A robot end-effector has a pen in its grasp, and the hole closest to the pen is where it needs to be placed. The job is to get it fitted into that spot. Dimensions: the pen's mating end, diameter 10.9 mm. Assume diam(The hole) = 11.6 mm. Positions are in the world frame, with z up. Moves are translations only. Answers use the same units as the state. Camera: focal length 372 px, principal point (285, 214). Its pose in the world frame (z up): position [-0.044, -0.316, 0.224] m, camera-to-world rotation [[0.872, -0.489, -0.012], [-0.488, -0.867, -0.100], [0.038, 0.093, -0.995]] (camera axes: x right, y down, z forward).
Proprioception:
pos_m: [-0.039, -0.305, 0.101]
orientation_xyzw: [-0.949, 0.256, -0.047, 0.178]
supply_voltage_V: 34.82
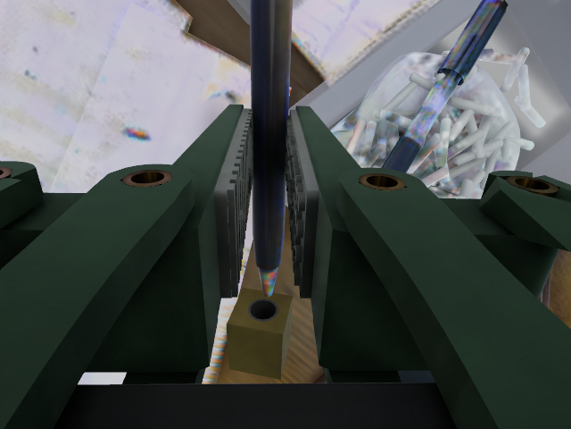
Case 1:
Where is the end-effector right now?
[-0.039, -0.305, 0.101]
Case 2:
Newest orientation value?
[-0.949, 0.256, -0.047, 0.178]
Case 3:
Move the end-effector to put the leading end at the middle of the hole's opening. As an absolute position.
[-0.045, -0.311, 0.093]
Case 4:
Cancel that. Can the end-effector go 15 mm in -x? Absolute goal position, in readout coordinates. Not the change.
[-0.054, -0.305, 0.101]
